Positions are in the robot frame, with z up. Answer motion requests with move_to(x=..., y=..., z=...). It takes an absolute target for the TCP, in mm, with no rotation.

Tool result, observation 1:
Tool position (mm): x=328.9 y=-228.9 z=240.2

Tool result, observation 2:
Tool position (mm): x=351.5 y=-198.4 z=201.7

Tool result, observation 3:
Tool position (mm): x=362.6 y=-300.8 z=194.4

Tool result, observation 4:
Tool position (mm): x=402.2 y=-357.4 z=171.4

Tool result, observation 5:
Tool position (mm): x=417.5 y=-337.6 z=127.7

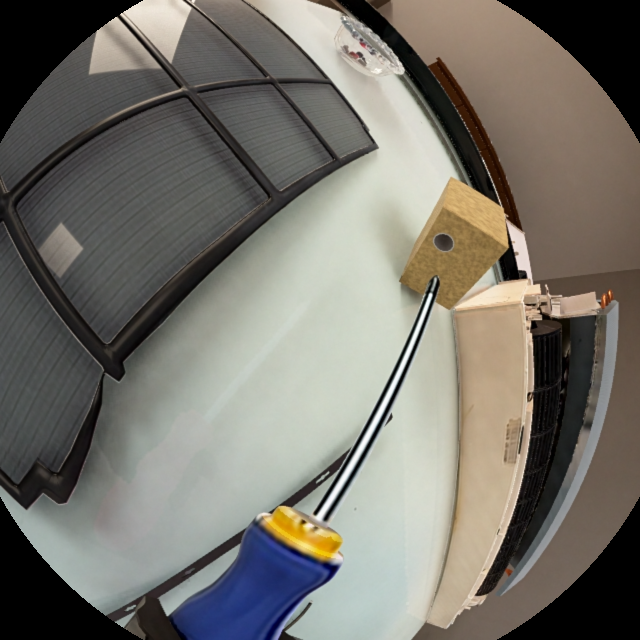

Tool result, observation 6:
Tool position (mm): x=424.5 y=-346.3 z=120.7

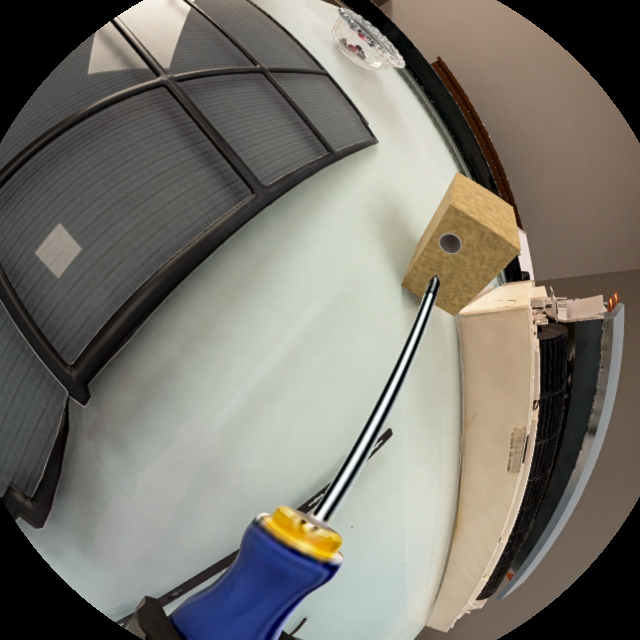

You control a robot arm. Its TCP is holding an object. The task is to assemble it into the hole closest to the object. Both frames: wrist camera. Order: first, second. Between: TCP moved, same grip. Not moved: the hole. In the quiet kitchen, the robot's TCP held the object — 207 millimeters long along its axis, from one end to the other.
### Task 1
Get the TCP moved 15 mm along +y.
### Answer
move_to(x=424.5, y=-331.3, z=120.7)
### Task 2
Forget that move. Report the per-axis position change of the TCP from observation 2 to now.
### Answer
x=73.0 y=-147.9 z=-81.0
